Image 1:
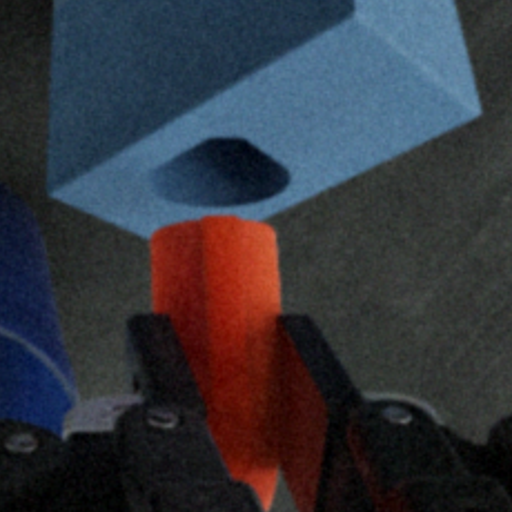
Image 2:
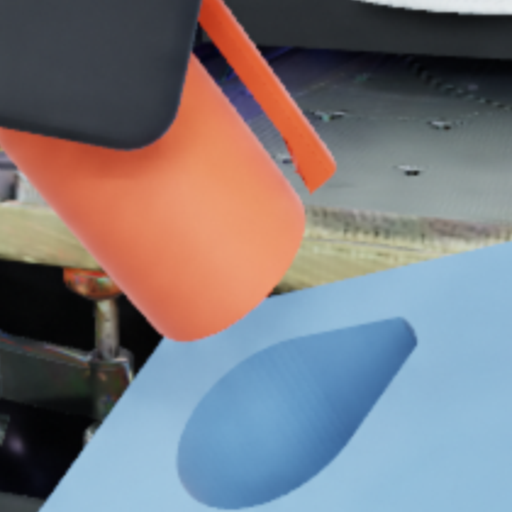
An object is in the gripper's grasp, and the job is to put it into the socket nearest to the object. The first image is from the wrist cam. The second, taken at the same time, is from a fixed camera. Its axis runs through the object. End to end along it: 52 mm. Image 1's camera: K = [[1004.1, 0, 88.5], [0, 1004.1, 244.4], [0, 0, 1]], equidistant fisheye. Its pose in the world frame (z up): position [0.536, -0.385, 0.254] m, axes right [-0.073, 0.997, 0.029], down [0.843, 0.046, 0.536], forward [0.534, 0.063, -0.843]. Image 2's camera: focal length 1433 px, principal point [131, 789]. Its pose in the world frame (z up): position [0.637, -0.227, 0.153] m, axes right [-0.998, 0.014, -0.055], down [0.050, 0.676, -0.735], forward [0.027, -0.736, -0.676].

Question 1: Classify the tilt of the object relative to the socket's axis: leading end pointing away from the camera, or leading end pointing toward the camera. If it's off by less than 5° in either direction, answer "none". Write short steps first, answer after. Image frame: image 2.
If it were straight, the object would be seen about 69° from end-on
It's seen about 68° from end-on
Its rear end leans 69 - 68 = 1° toward the camera, so its leading end points away from the camera
Answer: none
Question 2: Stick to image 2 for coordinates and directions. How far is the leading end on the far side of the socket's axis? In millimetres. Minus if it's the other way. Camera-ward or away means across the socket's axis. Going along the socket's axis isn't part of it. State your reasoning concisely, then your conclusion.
Image 2: leading end at [235, 257], socket at [279, 412]
Image 1: leading end at [213, 233], socket at [219, 178]
Let g be the gap along the axis, d the offset away from image 2's camera, and s the offset to the right in image 2
s ≈ 3.9 mm
In image 2 it looks 13.2 mm out along the axis: 0.89 g + 0.45 d - 0.01 s = 13.2
In image 1 it looks -1.7 mm across the axis (right is positive): -1.0 d + 0.06 s = -1.7
Solving: g = 13.9 mm, d = 1.9 mm
Answer: 1.9
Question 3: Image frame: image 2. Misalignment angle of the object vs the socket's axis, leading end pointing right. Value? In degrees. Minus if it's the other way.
7
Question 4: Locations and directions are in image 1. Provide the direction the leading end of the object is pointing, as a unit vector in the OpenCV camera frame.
[-0.01, -0.93, 0.36]
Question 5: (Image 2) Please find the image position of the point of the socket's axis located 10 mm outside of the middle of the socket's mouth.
[225, 326]
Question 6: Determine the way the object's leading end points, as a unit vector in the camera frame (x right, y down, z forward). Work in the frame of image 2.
[0.64, 0.54, 0.55]
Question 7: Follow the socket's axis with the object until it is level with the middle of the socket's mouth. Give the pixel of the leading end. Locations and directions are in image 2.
[309, 380]
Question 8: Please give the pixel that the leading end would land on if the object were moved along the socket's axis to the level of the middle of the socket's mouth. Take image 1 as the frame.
[209, 167]
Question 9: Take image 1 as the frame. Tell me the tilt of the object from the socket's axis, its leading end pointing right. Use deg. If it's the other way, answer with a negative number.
0
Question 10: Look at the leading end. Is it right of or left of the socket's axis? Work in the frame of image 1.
Left
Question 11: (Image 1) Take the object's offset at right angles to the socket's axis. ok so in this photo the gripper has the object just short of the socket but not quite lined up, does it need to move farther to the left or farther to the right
farther to the right
